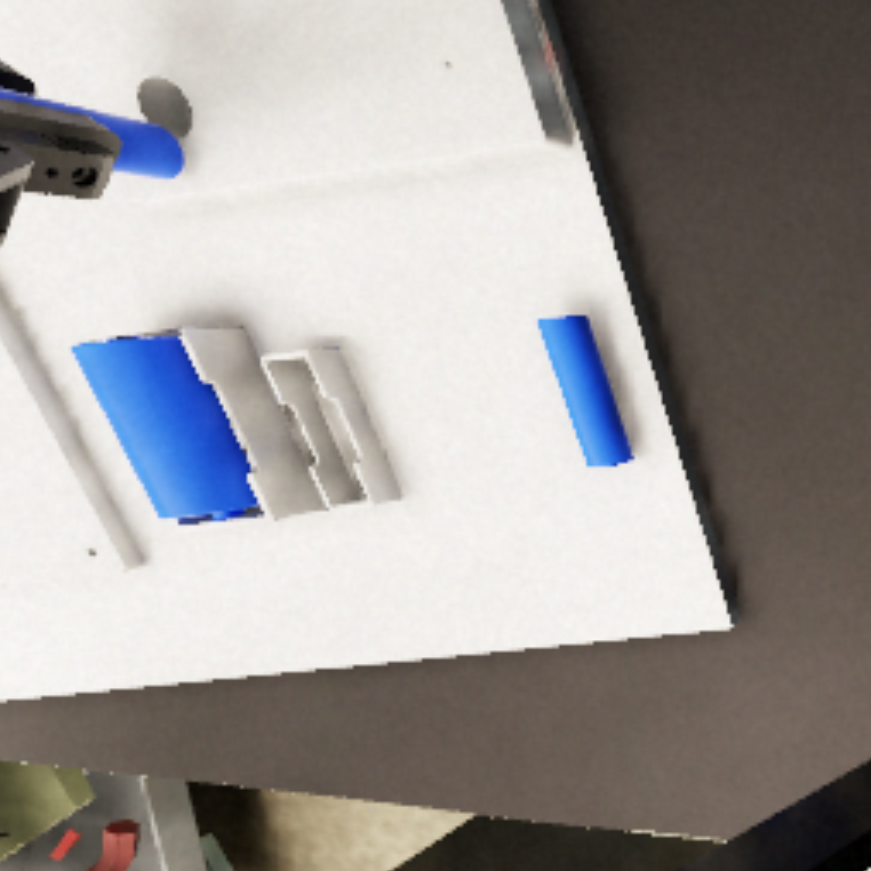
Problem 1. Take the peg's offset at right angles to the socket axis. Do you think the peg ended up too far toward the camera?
No

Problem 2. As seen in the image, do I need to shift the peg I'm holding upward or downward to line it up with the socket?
upward

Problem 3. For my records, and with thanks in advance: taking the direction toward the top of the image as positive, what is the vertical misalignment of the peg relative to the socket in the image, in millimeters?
-13.3 mm

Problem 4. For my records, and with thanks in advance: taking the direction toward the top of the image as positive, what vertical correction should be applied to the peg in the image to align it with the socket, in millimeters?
+13.3 mm

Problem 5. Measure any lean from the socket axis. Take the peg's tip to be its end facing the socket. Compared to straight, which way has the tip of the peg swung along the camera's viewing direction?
Away from the camera
